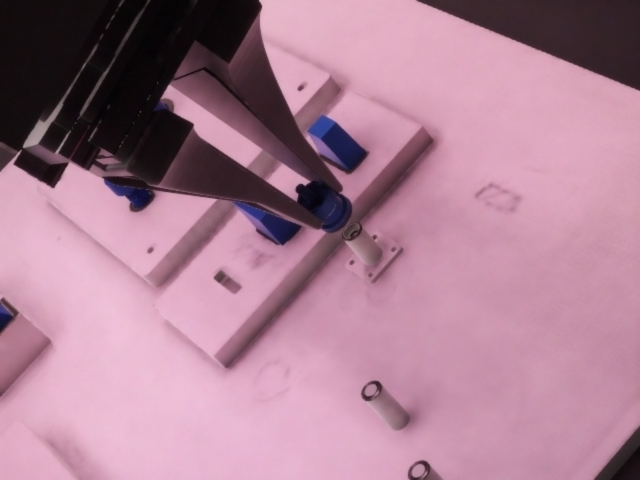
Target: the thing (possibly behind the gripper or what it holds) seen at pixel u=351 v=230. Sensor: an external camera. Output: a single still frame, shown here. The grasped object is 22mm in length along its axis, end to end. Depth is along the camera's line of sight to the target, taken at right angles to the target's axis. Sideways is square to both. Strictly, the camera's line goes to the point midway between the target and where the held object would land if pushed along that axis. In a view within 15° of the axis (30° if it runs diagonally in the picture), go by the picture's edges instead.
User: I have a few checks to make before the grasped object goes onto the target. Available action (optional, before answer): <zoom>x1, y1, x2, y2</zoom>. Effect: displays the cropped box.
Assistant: <zoom>260, 130, 390, 260</zoom>
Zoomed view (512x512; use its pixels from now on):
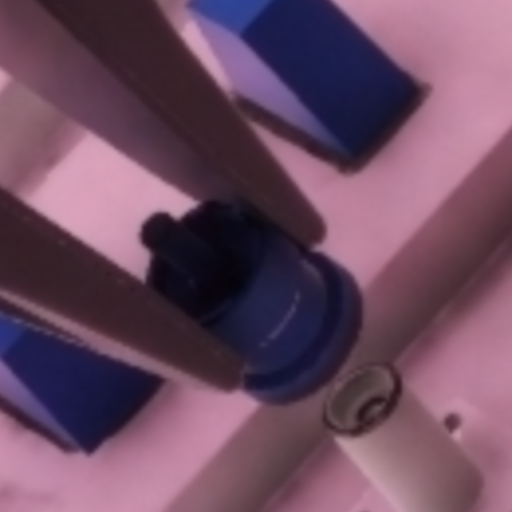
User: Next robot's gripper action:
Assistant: Swing the grasped object's top 9° to the right and 7° away from the viewer, pivoting on its bottom. Then push it straight on.
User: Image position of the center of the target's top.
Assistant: x=359, y=397
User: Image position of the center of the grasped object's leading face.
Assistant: x=301, y=335
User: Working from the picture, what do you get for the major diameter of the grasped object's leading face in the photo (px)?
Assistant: 160 px
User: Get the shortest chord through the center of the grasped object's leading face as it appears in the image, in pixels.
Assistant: 112 px
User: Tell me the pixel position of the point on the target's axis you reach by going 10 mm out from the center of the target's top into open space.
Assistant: x=302, y=331
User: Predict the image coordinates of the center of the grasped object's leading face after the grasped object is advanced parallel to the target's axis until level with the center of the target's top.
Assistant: x=356, y=398
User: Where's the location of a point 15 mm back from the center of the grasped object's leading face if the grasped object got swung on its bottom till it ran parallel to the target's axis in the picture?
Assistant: x=213, y=233
